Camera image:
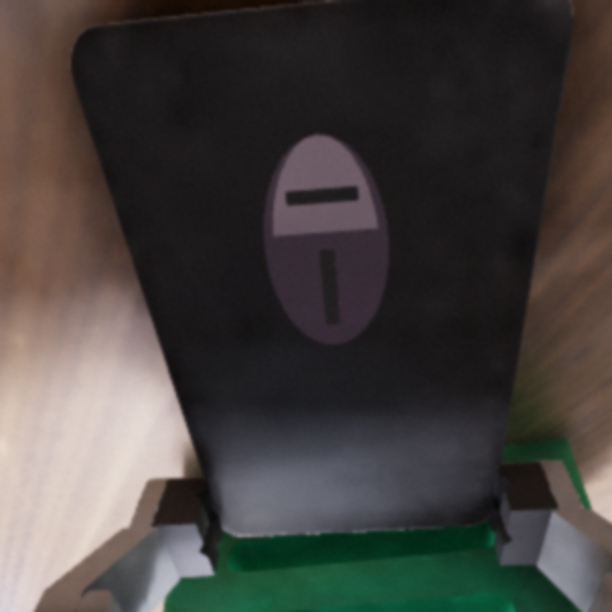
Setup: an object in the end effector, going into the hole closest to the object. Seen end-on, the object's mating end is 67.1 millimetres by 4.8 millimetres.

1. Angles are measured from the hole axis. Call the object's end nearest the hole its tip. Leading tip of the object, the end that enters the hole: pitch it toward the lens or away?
Away
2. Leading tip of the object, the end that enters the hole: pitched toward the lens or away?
Toward the lens
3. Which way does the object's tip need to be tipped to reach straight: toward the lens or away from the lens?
Away from the lens, by 11°.
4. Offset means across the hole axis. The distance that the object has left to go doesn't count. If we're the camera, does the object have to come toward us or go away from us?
away from us
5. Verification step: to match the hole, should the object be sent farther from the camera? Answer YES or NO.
YES
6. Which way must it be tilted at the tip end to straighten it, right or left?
right
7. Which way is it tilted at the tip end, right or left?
left
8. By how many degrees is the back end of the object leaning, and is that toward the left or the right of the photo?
5°, toward the right.
